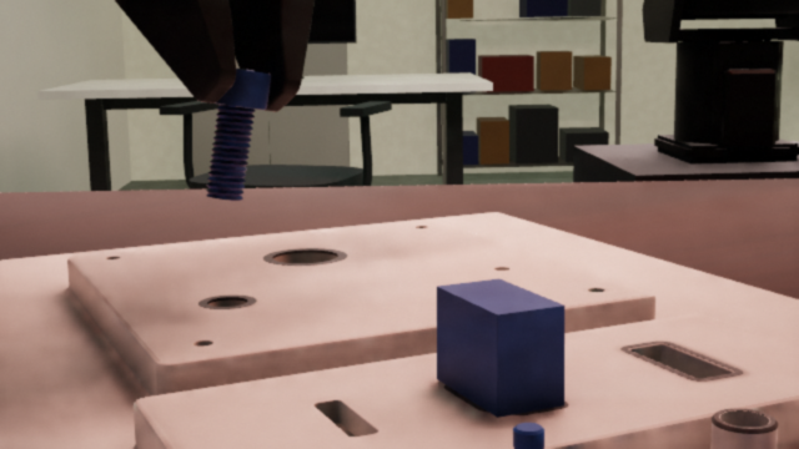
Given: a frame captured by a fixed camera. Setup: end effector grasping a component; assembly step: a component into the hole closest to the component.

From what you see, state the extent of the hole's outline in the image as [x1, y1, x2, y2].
[207, 297, 247, 306]
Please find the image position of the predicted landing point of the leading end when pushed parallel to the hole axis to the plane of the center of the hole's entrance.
(228, 302)
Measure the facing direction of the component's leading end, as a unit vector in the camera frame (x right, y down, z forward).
[-0.14, 0.98, 0.10]
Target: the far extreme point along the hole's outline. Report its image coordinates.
(227, 297)
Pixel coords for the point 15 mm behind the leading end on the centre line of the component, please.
(232, 128)
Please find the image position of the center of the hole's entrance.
(227, 301)
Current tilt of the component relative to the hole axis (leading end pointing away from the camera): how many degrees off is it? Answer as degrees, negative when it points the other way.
-3
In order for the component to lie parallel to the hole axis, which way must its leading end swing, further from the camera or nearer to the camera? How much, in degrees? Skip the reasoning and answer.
3° further
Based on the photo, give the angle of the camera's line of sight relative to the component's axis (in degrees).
84
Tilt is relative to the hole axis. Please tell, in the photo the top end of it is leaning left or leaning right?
right
